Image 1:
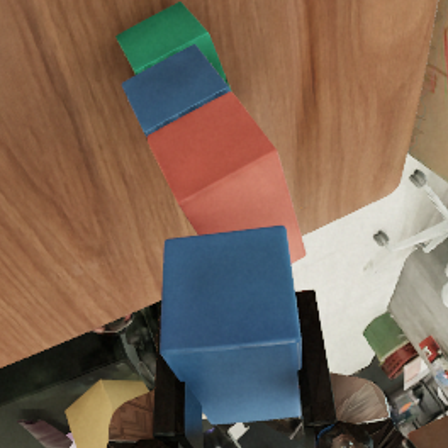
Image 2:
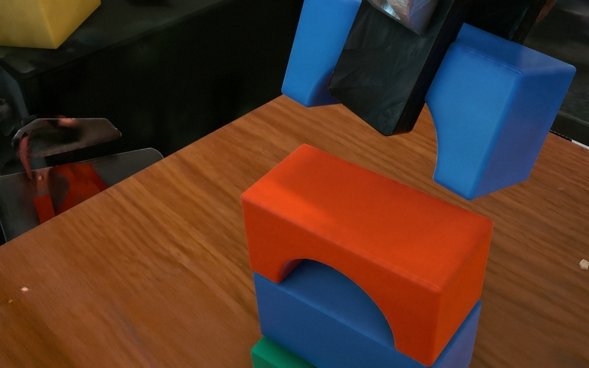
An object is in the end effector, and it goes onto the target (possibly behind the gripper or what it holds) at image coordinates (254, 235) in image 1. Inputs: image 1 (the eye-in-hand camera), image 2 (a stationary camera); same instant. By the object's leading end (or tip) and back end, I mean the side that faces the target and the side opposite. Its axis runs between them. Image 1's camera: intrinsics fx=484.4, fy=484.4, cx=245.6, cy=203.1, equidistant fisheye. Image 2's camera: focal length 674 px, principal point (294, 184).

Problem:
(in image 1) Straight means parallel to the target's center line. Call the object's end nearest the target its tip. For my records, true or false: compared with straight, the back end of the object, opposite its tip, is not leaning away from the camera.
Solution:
True
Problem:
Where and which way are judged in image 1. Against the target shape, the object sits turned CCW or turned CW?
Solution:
CW
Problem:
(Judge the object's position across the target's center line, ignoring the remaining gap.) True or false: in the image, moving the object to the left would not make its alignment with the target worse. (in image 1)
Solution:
False
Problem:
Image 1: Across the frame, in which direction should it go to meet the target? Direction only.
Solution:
right
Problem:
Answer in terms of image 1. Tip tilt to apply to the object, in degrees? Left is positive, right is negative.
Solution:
+21°
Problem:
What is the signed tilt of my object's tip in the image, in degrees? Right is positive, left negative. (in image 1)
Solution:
21°
